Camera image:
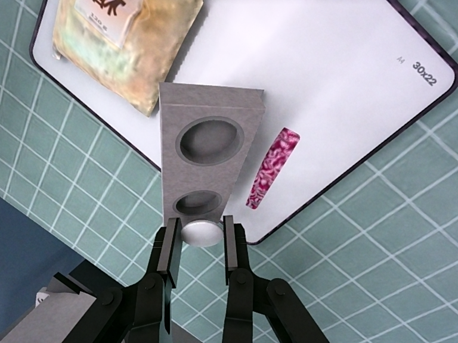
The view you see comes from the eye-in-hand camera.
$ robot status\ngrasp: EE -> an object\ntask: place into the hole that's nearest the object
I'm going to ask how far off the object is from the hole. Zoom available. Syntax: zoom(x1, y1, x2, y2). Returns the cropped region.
zoom(160, 170, 260, 270)
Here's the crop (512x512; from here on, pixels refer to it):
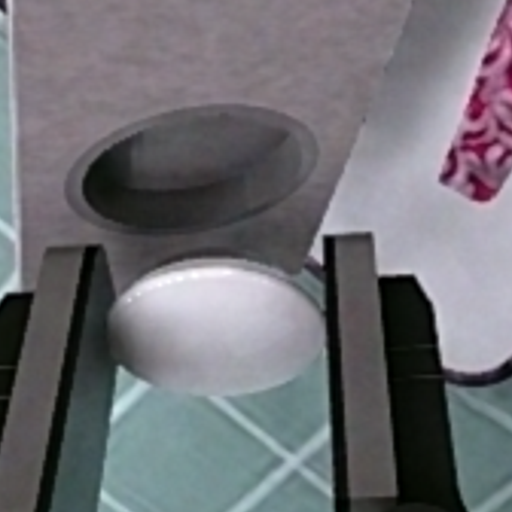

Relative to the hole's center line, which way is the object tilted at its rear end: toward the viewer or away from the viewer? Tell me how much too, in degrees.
12 degrees toward

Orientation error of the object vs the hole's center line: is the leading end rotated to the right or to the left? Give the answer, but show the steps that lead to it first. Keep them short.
Leading end at (219, 289)
10 mm back along its center line: (216, 354)
If it were straight, that would be at (231, 359)
The difference has a component of 14.1 px to the left
At about 7.77 px/mm, that's 14.1 / 7.77 = 1.8 mm
Its rear end leans asin(1.8 / 10) = 10° that way, so its leading end points to the right
=> Right

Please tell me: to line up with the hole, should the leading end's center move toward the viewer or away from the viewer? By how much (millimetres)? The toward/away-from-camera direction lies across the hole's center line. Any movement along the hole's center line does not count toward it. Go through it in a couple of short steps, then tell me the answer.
Leading end at (219, 289), hole at (194, 175)
Gap along the axis ≈ 13.2 mm
Pushed straight in, it lands at (204, 203)
Its miss has a component of 29.3 px away from the viewer
Scale that way ≈ 3.4 px/mm
Offset = 29.3 / 3.4 = 8.6 mm
=> 8.6 mm toward
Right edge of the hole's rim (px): (303, 154)
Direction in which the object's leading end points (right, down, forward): [-0.05, -0.67, 0.74]
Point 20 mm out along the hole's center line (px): (218, 312)
